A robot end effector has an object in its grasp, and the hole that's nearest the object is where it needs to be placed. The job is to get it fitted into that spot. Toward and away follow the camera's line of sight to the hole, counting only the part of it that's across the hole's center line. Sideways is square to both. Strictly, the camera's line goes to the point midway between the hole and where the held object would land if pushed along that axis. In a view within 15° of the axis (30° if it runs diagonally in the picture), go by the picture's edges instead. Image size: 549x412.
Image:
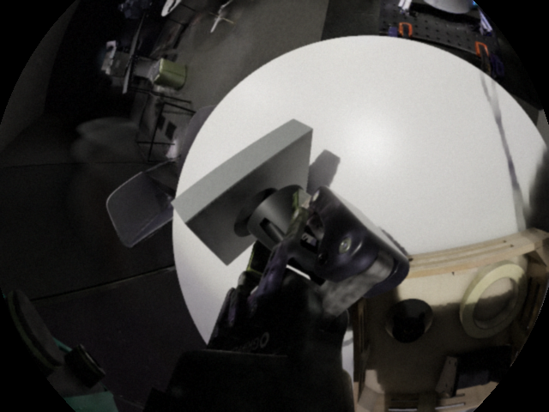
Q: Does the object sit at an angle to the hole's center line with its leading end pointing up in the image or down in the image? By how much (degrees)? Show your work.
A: Leading end at (276, 211)
10 mm back along its center line: (283, 218)
If it were straight, that would be at (284, 217)
The difference has a component of 1.7 px down in the image
At about 1.12 px/mm, that's 1.7 / 1.12 = 1.5 mm
Its tail end leans asin(1.5 / 10) = 9° that way, so its leading end points up in the image
=> up, 9 deg

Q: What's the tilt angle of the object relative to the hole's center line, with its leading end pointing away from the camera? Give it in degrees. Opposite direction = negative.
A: 0

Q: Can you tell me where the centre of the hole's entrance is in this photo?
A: (258, 213)

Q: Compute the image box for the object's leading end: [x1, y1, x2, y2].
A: [247, 184, 303, 233]

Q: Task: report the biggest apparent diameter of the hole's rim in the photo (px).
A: 61 px

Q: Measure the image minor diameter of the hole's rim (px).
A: 28 px

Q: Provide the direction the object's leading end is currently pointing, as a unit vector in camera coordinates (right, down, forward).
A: [-0.58, -0.69, 0.42]

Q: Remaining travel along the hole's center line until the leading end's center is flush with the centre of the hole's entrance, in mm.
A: 22.5 mm

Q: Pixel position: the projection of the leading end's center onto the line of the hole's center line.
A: (273, 227)

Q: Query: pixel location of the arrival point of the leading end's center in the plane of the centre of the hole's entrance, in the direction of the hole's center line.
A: (260, 196)
